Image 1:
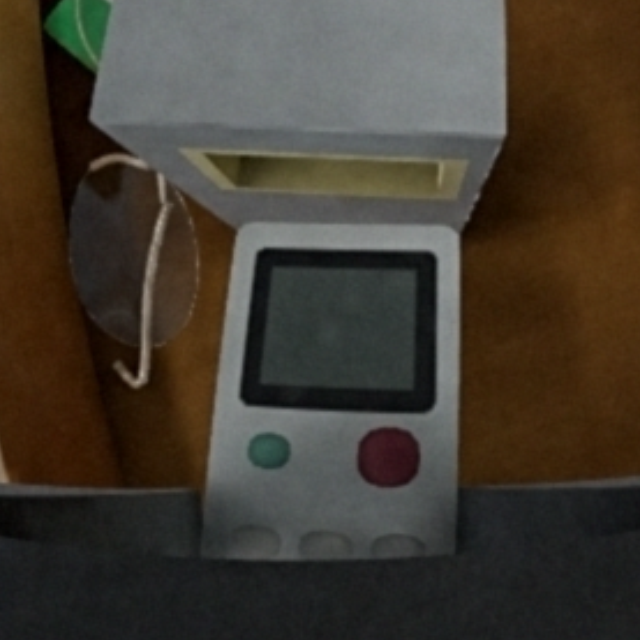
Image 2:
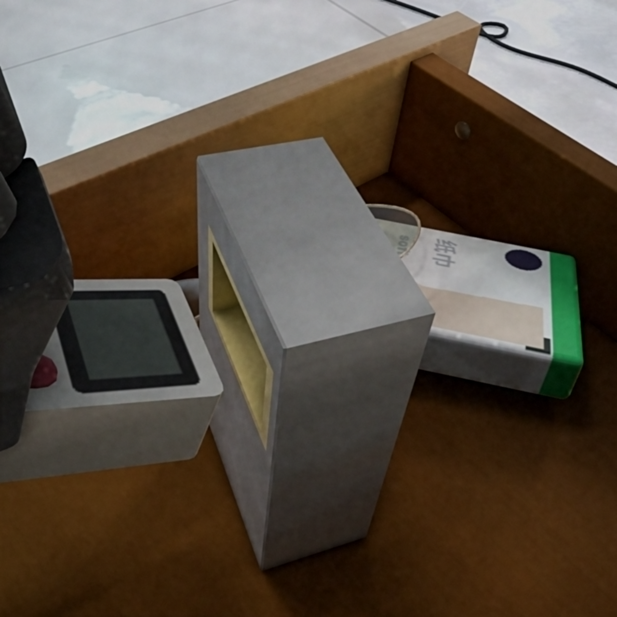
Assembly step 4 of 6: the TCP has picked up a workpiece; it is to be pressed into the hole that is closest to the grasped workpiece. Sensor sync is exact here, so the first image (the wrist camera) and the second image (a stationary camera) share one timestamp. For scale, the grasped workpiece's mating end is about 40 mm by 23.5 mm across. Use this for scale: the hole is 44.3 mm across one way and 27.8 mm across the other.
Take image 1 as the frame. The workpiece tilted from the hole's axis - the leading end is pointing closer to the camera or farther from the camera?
Farther
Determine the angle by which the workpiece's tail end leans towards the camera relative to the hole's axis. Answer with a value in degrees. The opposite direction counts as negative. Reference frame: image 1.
17
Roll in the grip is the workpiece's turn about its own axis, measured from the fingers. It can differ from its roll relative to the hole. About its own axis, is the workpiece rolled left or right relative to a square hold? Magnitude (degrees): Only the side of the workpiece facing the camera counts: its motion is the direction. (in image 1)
7° left
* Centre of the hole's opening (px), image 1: [328, 176]
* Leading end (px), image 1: [352, 251]
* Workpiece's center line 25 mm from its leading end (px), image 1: [344, 376]
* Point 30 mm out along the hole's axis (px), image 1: [318, 329]
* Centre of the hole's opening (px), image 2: [236, 335]
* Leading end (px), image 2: [188, 366]
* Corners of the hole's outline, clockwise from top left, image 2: [212, 241], [266, 366], [261, 432], [212, 311]
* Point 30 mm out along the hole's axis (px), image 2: [122, 361]
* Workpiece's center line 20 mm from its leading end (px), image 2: [110, 371]
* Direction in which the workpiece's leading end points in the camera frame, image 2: [0.86, -0.02, 0.52]
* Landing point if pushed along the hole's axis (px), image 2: [243, 353]
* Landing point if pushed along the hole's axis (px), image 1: [356, 179]
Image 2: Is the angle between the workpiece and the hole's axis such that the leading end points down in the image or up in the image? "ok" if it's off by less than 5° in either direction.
Down
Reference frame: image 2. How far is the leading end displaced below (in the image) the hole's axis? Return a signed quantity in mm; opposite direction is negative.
4.8
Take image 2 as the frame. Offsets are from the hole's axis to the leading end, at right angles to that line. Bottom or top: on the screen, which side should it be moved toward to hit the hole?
top
